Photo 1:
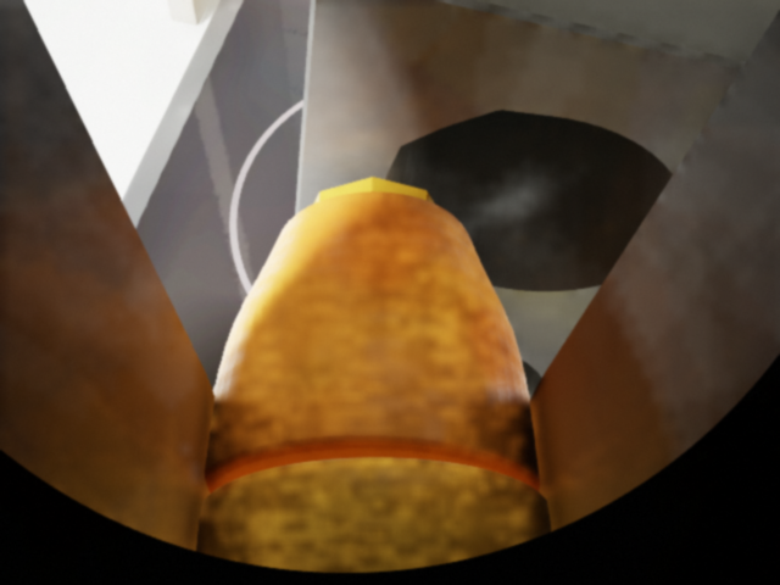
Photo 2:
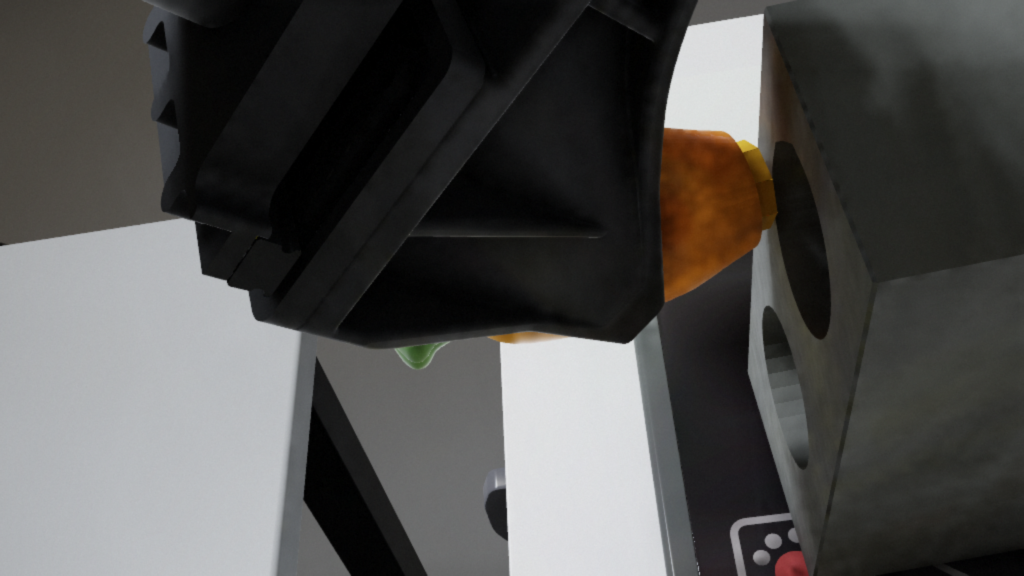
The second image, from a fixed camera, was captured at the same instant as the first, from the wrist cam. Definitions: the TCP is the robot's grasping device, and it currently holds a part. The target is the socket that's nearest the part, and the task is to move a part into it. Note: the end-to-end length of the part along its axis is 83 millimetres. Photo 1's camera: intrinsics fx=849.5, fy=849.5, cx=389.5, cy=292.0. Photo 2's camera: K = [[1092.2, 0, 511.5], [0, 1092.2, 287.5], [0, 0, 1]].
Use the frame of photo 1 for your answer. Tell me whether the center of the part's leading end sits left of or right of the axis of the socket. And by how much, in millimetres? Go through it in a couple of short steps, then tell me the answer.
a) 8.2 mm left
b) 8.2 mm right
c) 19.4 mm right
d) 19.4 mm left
Leading end at (374, 221), socket at (526, 213)
Gap along the axis ≈ 2.7 mm
Pushed straight in, it lands at (378, 205)
Its miss has a component of 148.4 px left
Scale that way ≈ 7.63 px/mm
Offset = 148.4 / 7.63 = 19.4 mm
=> d
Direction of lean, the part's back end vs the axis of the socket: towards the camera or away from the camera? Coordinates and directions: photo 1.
towards
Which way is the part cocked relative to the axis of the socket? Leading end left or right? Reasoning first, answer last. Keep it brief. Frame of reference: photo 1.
Leading end at (374, 221)
30 mm back along its center line: (370, 434)
If it were straight, that would be at (330, 435)
The difference has a component of 39.6 px right
At about 8.75 px/mm, that's 39.6 / 8.75 = 4.5 mm
Its back end leans asin(4.5 / 30) = 9° that way, so its leading end points left
=> left
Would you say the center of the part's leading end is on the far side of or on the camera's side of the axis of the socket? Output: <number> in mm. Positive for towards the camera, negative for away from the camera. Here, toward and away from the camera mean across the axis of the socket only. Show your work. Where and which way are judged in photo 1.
Photo 1: leading end at (374, 221), socket at (526, 213)
Photo 2: leading end at (758, 183), socket at (799, 238)
Let g be the gap along the axis, d the offset away from photo 1's camera, and s the offset to the right in photo 1
s ≈ -19.5 mm
In photo 1 it looks 2.7 mm out along the axis: 0.81 g + 0.58 d + 0.06 s = 2.7
In photo 2 it looks -12.6 mm across the axis (down is positive): 0.67 d + 0.75 s = -12.6
Solving: g = 2.6 mm, d = 3.0 mm
=> -3.0
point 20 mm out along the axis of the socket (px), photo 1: (513, 352)
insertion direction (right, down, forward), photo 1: [0.16, -0.86, 0.49]
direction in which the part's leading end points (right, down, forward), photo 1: [0.01, -0.85, 0.53]
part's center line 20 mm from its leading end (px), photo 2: (665, 209)
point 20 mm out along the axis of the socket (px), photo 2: (695, 259)
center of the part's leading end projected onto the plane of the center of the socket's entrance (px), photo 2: (771, 181)
